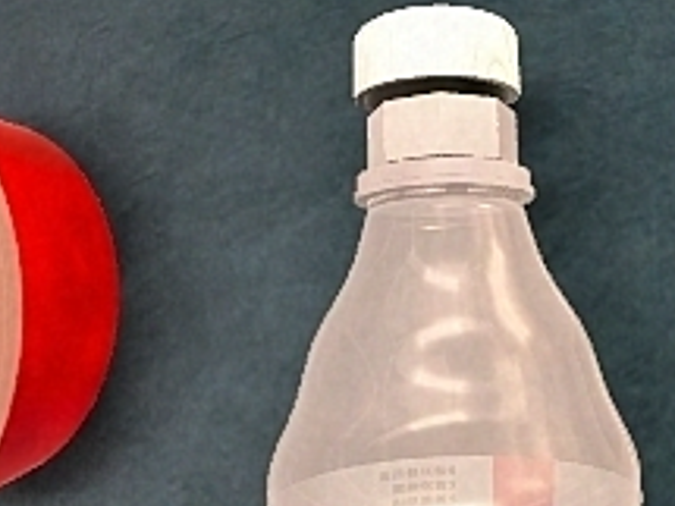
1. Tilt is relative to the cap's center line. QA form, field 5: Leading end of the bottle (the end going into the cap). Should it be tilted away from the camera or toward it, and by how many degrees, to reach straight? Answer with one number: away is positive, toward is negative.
-2°
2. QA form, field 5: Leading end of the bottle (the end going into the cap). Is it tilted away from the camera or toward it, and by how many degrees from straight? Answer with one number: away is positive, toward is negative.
2°
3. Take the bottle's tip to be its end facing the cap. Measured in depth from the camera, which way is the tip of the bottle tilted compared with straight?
Away from the camera
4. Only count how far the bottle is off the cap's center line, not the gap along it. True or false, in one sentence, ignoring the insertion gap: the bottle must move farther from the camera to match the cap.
True, it must move farther from the camera.
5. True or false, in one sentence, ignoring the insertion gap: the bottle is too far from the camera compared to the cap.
False, it is not too far from the camera.
